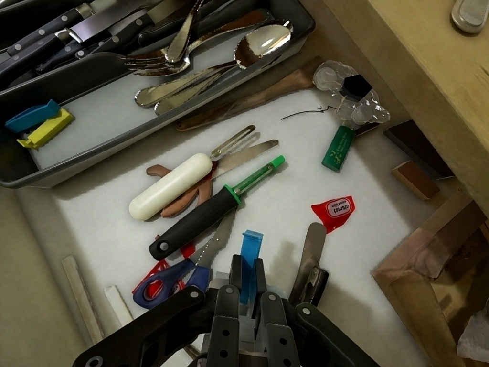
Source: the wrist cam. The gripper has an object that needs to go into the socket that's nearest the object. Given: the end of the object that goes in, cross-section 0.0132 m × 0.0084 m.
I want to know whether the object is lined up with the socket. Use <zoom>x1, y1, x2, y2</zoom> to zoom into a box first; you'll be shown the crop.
<zoom>180, 240, 280, 340</zoom>
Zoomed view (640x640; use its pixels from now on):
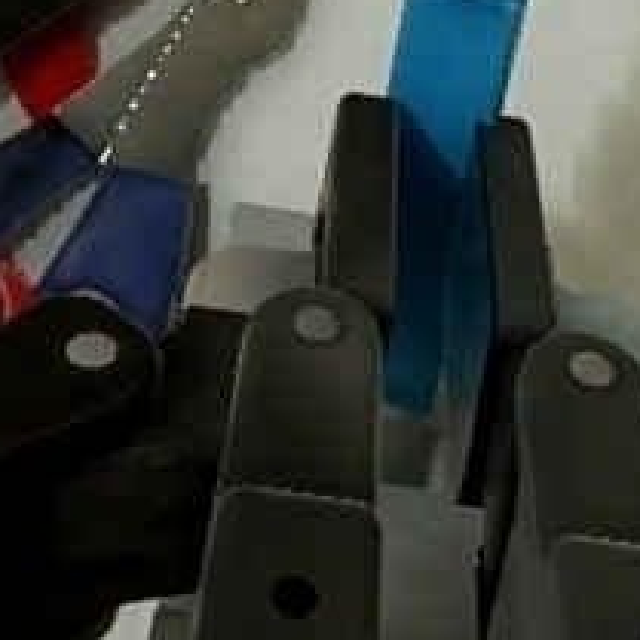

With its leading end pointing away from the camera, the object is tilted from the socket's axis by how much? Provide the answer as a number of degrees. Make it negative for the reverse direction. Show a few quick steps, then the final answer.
If it were straight, the object would be seen about 54° from end-on
It's seen about 50° from end-on
Its rear end leans 54 - 50 = 4° closer to the camera, so its leading end points farther from the camera
So: 4

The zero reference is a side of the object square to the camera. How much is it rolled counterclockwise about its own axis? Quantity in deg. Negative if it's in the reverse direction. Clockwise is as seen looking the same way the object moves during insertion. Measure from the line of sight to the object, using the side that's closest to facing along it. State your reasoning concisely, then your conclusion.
Across its leading end, its midline runs from (335, 363) to (438, 398)
Square to the camera, that would run from (334, 367) to (439, 394)
So it's rolled about 6° clockwise
So: -6

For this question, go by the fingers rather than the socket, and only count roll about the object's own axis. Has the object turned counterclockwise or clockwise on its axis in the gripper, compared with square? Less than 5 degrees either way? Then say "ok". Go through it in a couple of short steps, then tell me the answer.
Across its leading end, its midline runs from (335, 363) to (438, 398)
Square in the fingers, that would run from (333, 372) to (439, 388)
So it's rolled about 14° clockwise
So: clockwise

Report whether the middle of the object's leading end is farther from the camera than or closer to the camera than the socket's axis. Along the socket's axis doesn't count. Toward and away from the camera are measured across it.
farther

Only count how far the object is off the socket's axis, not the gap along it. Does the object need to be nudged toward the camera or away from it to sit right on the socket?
Toward it

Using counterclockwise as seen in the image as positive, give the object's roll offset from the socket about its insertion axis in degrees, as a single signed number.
-14
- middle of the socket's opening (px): (379, 448)
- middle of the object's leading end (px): (386, 380)
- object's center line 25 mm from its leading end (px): (424, 203)
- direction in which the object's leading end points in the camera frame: [-0.18, 0.96, 0.22]
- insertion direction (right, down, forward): [-0.20, 0.97, 0.17]
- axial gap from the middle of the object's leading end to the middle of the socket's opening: 6.4 mm
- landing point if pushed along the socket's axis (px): (376, 426)
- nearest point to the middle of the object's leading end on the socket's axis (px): (389, 401)
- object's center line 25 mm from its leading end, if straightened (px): (427, 196)
